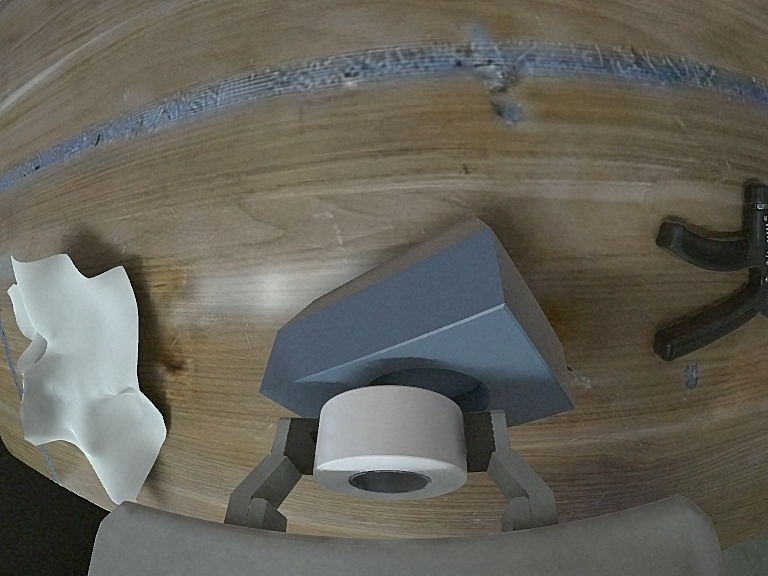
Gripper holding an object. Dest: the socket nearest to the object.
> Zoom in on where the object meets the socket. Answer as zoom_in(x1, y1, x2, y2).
zoom_in(230, 206, 600, 576)
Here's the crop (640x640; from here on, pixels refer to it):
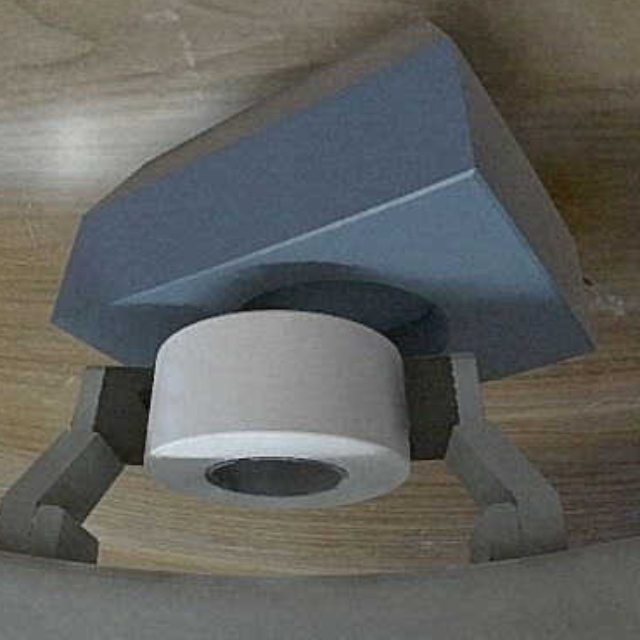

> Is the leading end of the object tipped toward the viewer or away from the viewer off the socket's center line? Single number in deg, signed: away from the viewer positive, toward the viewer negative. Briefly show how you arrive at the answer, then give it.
If it were straight, the object would be seen about 66° from end-on
It's seen about 64° from end-on
Its back end leans 66 - 64 = 2° toward the viewer, so its leading end points away from the viewer
=> 2

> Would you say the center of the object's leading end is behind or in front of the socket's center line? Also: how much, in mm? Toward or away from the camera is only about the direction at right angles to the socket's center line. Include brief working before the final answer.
Leading end at (279, 371), socket at (340, 338)
Gap along the axis ≈ 14.7 mm
Pushed straight in, it lands at (284, 313)
Its miss has a component of 22.6 px toward the viewer
Scale that way ≈ 1.97 px/mm
Offset = 22.6 / 1.97 = 11.5 mm
=> In front, 11.5 mm

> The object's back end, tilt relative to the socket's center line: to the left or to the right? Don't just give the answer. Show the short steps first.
Leading end at (279, 371)
20 mm back along its center line: (277, 457)
If it were straight, that would be at (271, 457)
The difference has a component of 5.5 px to the right
At about 4.93 px/mm, that's 5.5 / 4.93 = 1.1 mm
Its back end leans asin(1.1 / 20) = 3° that way, so its leading end points to the left
=> Right

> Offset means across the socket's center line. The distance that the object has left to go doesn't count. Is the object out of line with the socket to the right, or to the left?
left
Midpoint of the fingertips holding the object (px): (278, 372)
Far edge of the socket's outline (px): (334, 381)
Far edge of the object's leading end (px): (281, 416)
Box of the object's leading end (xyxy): [157, 308, 401, 416]
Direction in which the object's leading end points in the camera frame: [0.03, -0.70, 0.71]
